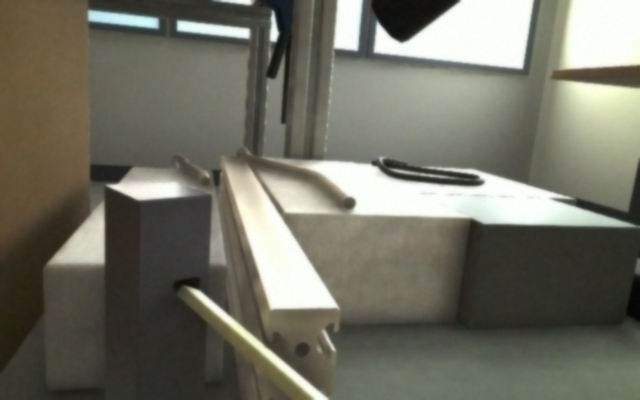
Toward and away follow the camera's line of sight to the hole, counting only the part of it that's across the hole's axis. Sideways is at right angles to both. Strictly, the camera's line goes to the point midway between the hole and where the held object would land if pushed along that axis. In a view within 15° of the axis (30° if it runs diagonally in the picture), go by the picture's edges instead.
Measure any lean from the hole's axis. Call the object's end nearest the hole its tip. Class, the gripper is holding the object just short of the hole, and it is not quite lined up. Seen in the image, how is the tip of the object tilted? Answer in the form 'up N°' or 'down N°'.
up 5.1°
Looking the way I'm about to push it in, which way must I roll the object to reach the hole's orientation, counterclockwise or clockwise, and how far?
Counterclockwise, 27.3°.
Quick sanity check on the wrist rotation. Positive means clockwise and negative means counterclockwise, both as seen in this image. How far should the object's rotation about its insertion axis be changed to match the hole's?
-27.3°
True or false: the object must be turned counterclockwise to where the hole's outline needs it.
True
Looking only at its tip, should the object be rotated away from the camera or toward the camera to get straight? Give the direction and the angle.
Away from the camera, 3.6°
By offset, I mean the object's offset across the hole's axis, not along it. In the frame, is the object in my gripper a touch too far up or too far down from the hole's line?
down
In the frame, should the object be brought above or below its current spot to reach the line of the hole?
Above
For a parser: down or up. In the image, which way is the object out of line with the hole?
down
